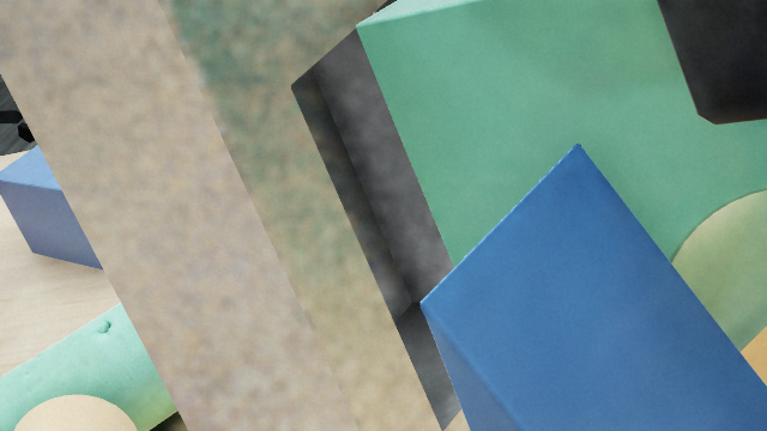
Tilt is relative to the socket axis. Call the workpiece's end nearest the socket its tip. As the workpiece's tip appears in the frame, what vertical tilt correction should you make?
Tip tilted up

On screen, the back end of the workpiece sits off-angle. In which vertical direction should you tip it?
Down

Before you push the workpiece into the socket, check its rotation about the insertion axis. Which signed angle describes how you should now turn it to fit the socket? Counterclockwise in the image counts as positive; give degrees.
+7°

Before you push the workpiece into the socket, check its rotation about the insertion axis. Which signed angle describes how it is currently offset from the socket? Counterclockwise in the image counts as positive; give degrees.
-7°

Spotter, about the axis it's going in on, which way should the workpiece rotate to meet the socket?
Counterclockwise

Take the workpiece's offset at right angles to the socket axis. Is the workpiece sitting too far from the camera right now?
No

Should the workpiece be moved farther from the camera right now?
Yes

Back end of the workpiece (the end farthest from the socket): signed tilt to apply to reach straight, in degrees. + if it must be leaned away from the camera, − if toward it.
9°

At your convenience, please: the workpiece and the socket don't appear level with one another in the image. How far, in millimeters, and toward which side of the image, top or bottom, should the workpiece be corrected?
Toward the bottom, 6 mm

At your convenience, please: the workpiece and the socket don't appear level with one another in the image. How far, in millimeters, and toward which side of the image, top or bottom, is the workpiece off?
Toward the top, 6 mm
